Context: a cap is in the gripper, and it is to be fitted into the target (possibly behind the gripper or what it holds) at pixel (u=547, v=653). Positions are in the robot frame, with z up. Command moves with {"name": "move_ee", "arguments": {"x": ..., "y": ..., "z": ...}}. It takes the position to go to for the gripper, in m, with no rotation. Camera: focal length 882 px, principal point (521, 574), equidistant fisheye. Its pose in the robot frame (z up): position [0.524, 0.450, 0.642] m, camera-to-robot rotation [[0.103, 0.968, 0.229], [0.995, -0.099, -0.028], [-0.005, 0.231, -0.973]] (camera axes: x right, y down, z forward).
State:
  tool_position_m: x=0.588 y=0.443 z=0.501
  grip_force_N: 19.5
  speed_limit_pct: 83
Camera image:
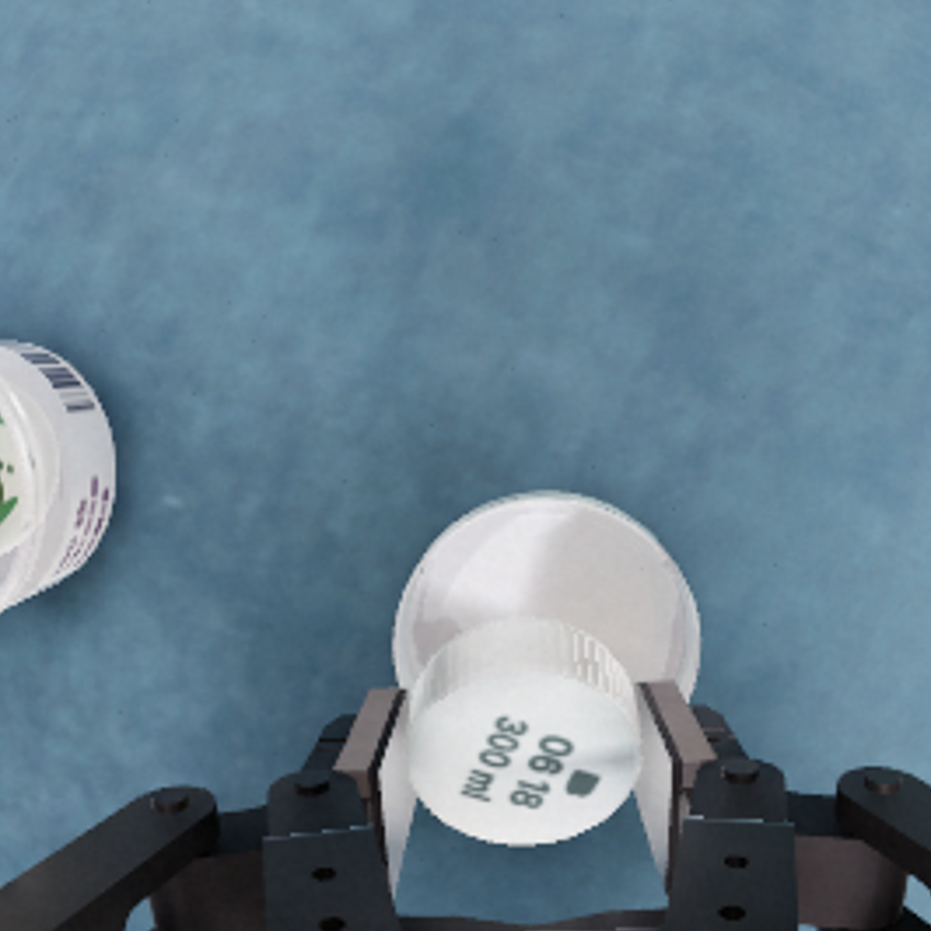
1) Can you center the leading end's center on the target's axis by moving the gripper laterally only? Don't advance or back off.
{"name": "move_ee", "arguments": {"x": 0.582, "y": 0.448, "z": 0.501}}
